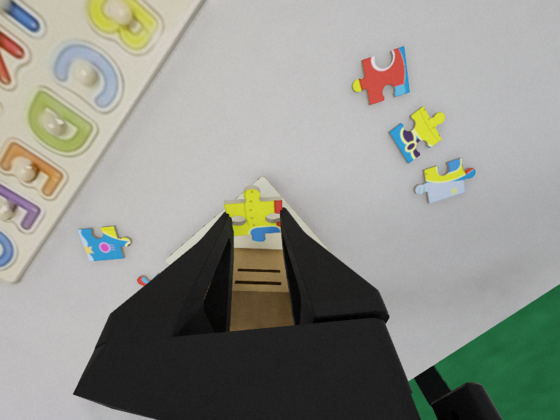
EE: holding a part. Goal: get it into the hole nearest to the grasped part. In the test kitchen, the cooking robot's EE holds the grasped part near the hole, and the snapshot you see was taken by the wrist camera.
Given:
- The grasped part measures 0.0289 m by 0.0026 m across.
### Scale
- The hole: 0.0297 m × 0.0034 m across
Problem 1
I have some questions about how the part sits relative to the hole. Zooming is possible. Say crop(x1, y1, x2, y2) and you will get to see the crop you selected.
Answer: crop(160, 140, 340, 320)
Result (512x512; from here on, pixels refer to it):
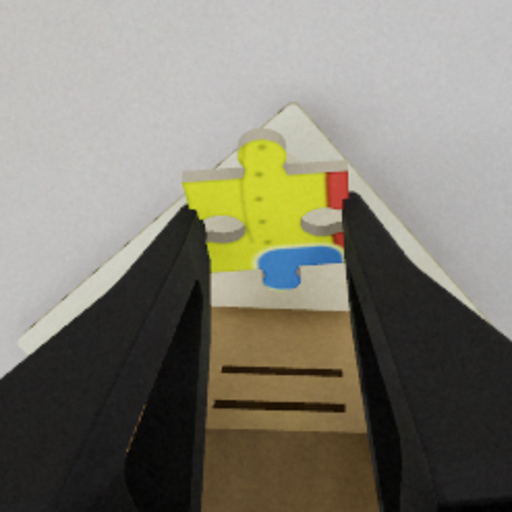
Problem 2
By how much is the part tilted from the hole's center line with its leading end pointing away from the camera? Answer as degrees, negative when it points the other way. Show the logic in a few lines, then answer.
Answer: If it were straight, the part would be seen about 65° from end-on
It's seen about 32° from end-on
Its tail end leans 65 - 32 = 33° towards the camera, so its leading end points away from the camera
So: 33
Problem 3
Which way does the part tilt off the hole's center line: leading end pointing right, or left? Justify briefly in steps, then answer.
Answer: Leading end at (283, 286)
30 mm back along its center line: (269, 200)
If it were straight, that would be at (288, 152)
The difference has a component of 15.9 px left
At about 5.17 px/mm, that's 15.9 / 5.17 = 3.1 mm
Its tail end leans asin(3.1 / 30) = 6° that way, so its leading end points right
So: Right
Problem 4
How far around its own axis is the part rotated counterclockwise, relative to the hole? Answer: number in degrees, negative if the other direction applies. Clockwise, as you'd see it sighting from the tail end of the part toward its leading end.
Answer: 3
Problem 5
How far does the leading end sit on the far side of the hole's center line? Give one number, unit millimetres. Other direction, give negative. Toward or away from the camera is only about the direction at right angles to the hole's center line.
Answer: 3.8
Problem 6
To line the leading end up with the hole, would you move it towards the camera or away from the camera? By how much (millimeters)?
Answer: 3.8 mm towards
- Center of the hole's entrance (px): (279, 406)
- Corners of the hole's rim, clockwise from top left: (213, 399), (345, 403), (345, 412), (211, 408)
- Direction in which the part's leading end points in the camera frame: [0.02, 0.62, 0.78]
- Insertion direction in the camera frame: [-0.06, 0.95, 0.30]
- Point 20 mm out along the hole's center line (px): (282, 326)
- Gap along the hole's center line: 27.7 mm
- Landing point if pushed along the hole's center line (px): (278, 396)
